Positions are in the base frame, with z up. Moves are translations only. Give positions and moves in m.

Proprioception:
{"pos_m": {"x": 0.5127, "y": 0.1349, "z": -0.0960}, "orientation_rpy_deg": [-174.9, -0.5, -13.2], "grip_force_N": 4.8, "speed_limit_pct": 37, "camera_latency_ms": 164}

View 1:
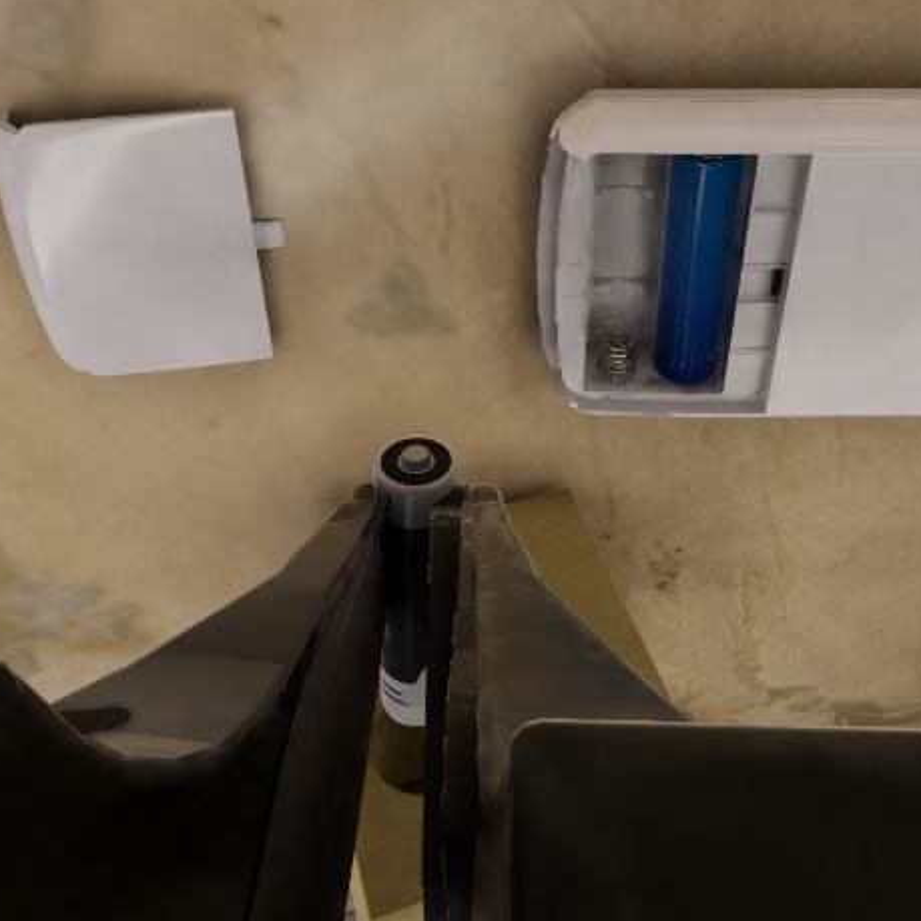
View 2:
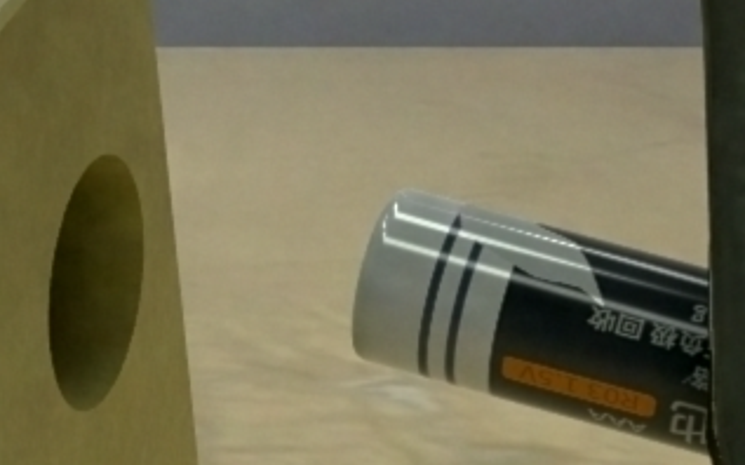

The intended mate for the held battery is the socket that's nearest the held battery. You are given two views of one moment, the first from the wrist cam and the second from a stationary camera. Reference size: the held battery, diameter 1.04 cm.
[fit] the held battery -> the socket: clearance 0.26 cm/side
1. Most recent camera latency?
164 ms
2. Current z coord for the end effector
-0.0960
